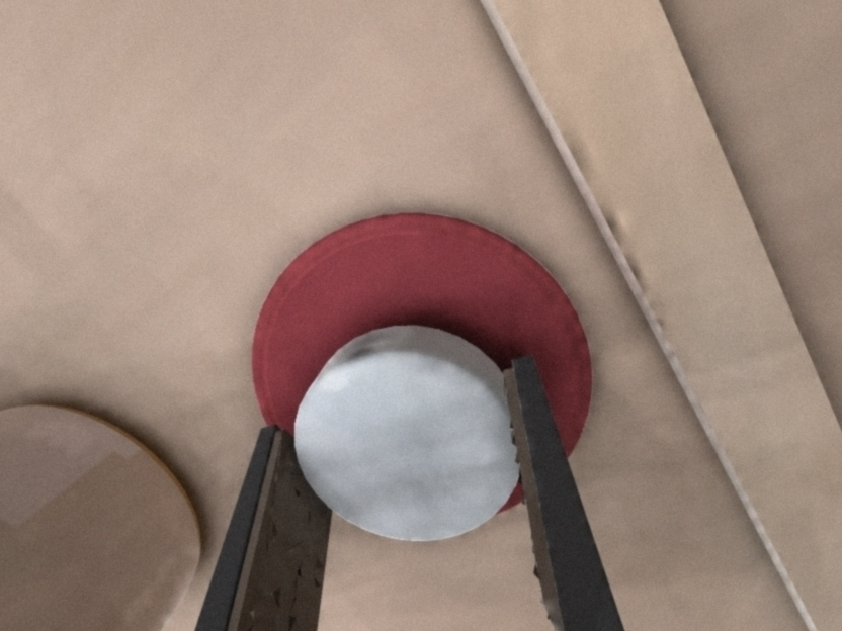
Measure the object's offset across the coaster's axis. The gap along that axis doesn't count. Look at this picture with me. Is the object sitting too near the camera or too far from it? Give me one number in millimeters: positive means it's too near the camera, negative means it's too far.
-1.3 mm
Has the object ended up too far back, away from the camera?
Yes
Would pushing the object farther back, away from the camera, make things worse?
Yes
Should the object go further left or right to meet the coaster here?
left
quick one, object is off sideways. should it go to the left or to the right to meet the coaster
to the left
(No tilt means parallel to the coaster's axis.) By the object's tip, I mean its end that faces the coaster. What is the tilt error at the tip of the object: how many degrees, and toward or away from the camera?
3° toward the camera
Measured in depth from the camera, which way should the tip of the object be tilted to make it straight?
Away from the camera
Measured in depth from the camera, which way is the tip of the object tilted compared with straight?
Toward the camera
